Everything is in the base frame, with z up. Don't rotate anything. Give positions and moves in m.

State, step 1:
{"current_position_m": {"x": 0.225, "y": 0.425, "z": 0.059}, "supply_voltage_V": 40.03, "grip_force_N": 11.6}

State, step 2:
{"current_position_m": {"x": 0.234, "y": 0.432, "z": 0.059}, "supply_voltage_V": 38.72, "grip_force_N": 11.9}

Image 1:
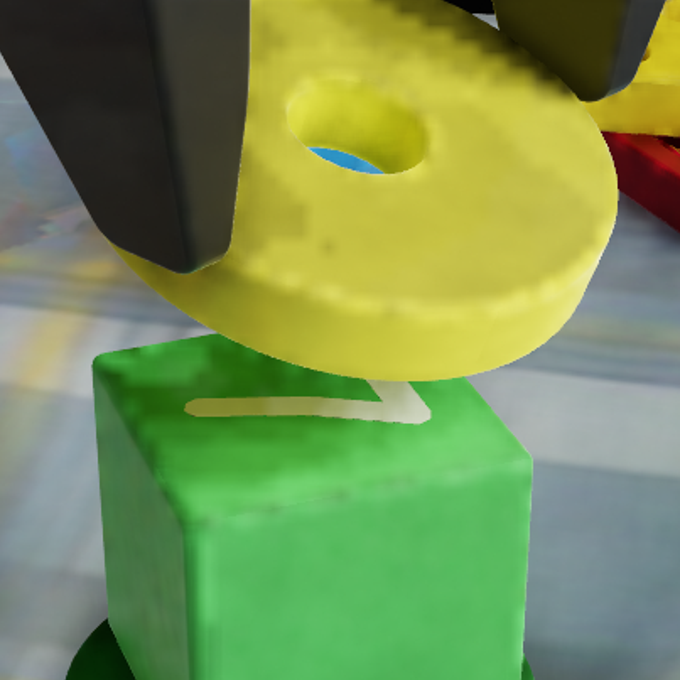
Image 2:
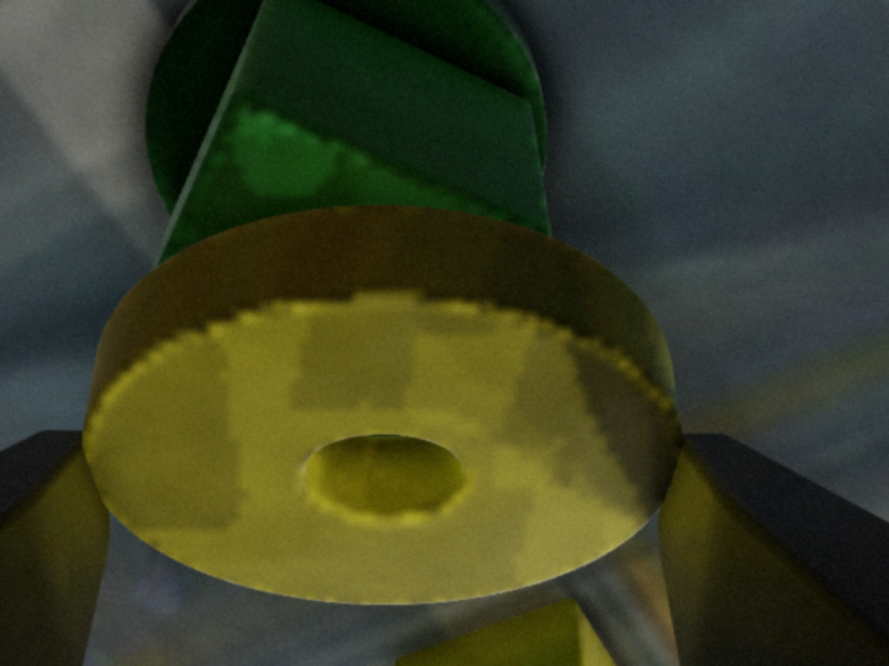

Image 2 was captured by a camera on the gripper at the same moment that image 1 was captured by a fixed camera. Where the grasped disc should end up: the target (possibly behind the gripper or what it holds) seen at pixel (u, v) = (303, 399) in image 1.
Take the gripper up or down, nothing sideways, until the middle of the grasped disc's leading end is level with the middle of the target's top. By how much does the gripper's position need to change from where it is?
{"x": 0.000, "y": 0.000, "z": -0.016}
